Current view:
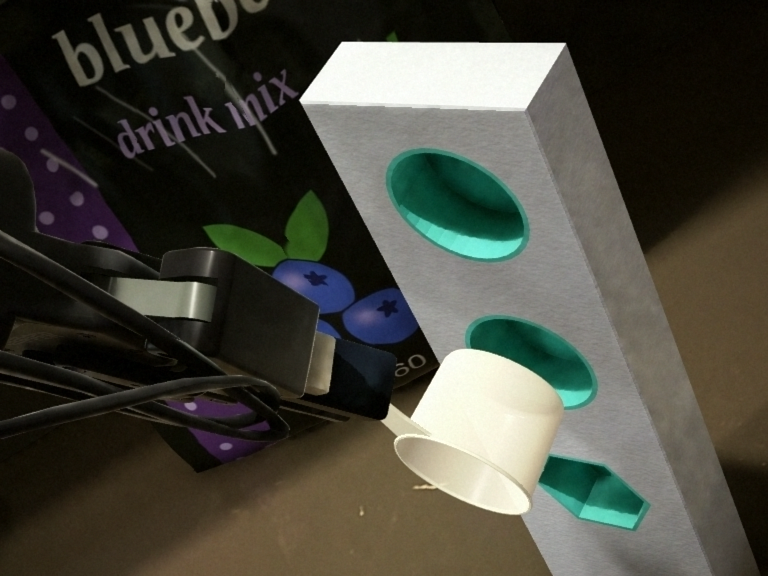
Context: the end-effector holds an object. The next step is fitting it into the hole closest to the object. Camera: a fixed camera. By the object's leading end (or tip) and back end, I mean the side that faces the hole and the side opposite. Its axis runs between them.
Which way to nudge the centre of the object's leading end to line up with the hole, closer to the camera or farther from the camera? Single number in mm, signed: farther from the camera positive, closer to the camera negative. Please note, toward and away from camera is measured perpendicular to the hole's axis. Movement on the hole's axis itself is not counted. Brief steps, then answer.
Leading end at (505, 382), hole at (530, 363)
Gap along the axis ≈ 18.9 mm
Pushed straight in, it lands at (528, 341)
Its miss has a component of 19.1 px closer to the camera
Scale that way ≈ 1.49 px/mm
Offset = 19.1 / 1.49 = 12.8 mm
Answer: +12.8
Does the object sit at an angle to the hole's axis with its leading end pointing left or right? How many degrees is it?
3° left
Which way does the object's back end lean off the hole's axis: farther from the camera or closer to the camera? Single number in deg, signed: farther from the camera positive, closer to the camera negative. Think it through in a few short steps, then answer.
If it were straight, the object would be seen about 60° from end-on
It's seen about 68° from end-on
Its back end leans 68 - 60 = 8° farther from the camera, so its leading end points closer to the camera
Answer: +8
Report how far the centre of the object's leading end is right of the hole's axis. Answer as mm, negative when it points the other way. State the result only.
-4.3
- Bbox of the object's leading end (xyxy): [447, 347, 565, 416]
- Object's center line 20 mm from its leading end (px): (481, 433)
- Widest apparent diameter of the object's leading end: 129 px
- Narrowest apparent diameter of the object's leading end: 47 px
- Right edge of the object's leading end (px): (564, 410)
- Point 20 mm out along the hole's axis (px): (506, 407)
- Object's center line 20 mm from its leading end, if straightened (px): (480, 428)
